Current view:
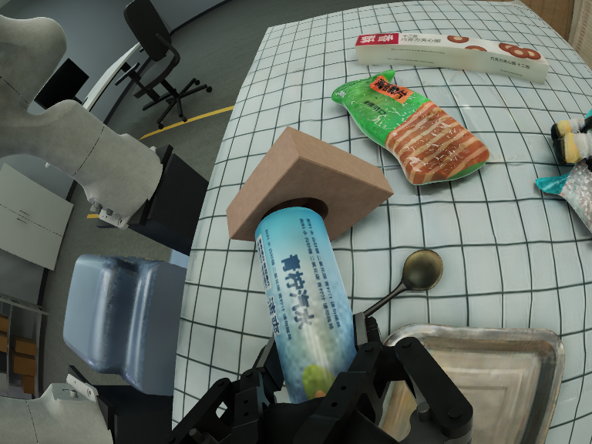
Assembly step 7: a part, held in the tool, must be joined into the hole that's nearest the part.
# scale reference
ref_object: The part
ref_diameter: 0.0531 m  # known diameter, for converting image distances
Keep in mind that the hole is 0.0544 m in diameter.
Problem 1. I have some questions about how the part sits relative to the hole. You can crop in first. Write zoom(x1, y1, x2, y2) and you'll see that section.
zoom(160, 150, 440, 430)
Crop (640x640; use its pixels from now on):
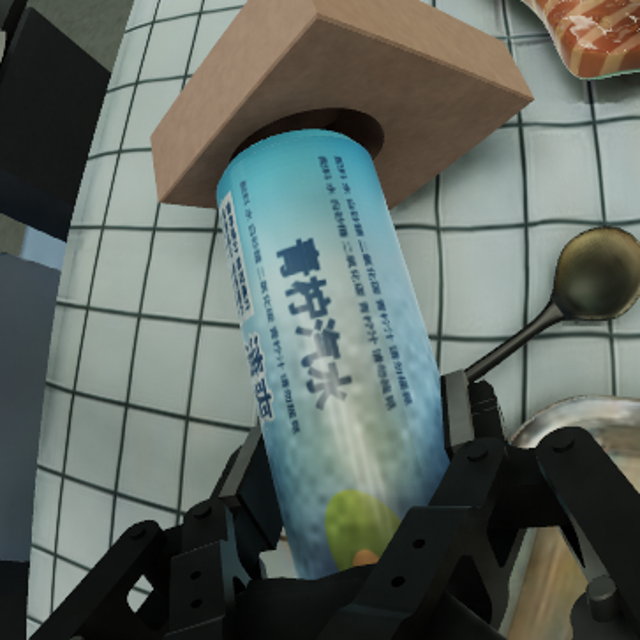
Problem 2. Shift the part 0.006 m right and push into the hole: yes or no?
Yes. It's already straight, so go ahead.
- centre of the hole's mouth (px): [307, 157]
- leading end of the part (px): [291, 169]
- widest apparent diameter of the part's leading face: 142 px
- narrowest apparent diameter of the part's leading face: 71 px
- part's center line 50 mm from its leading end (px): [327, 309]
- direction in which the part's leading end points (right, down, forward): [-0.23, -0.84, 0.49]
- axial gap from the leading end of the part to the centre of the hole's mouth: 0.003 m
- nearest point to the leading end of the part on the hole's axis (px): [309, 164]
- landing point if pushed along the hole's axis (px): [290, 162]
